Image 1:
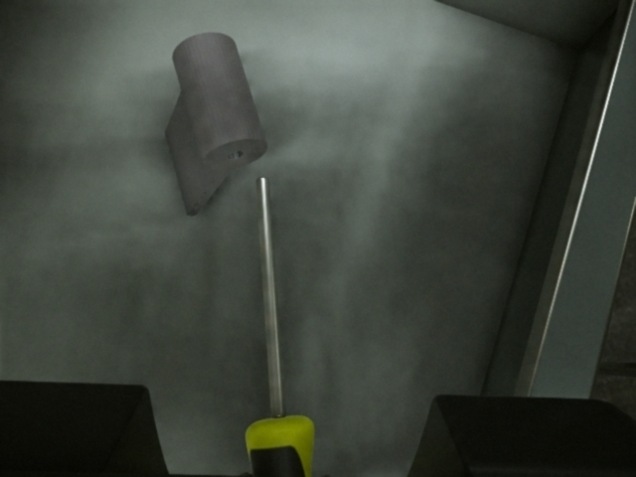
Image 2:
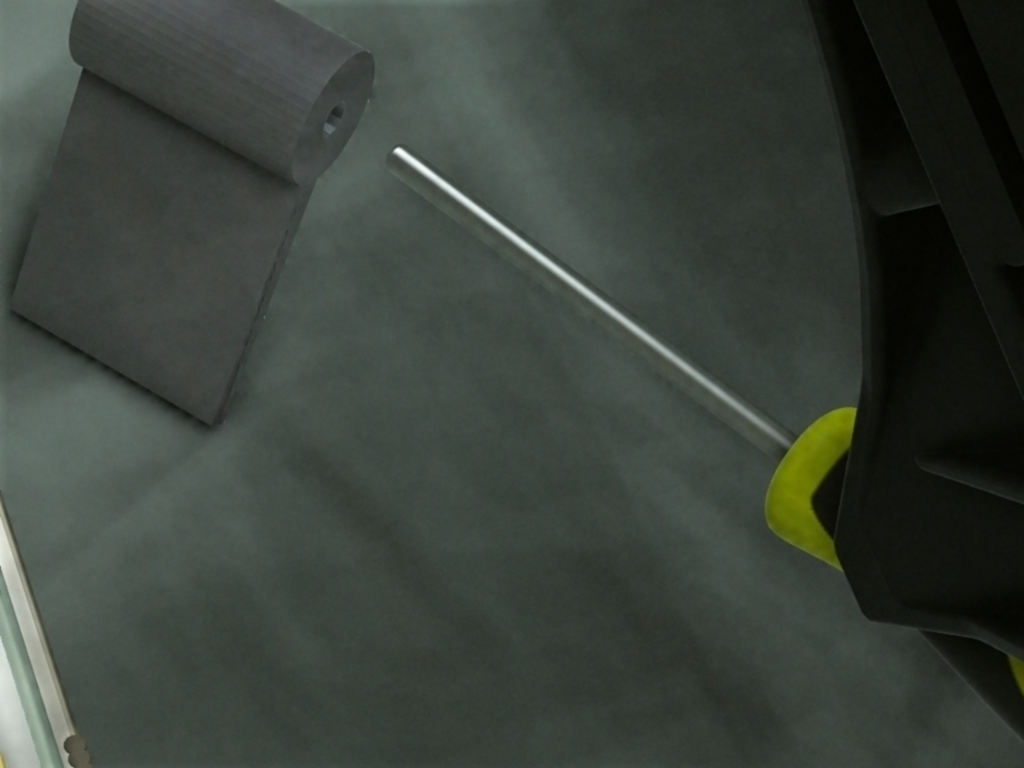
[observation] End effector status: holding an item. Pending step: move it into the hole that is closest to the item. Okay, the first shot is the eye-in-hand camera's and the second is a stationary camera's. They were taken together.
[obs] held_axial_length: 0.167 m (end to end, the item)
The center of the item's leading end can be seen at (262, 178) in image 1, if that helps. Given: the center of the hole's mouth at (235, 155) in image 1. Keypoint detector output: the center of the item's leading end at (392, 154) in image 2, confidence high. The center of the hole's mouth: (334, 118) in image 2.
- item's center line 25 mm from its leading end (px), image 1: (267, 248)
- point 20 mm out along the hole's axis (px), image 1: (252, 211)
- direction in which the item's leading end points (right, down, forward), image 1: [-0.10, -0.96, 0.28]
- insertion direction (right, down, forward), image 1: [-0.30, -0.93, 0.21]
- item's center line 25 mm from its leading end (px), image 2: (515, 245)
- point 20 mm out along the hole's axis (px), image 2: (450, 182)
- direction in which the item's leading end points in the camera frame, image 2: [-0.74, -0.56, 0.37]
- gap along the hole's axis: 7 mm
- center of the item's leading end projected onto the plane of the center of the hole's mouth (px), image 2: (352, 132)
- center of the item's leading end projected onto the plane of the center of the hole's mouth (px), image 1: (256, 159)

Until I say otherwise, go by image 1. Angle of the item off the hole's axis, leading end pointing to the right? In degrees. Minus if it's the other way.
12

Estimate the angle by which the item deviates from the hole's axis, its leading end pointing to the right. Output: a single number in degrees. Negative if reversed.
12

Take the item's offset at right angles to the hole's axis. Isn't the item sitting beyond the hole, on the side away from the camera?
Yes

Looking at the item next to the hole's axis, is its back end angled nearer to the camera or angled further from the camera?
nearer

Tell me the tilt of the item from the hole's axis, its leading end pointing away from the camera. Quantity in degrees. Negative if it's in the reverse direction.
4
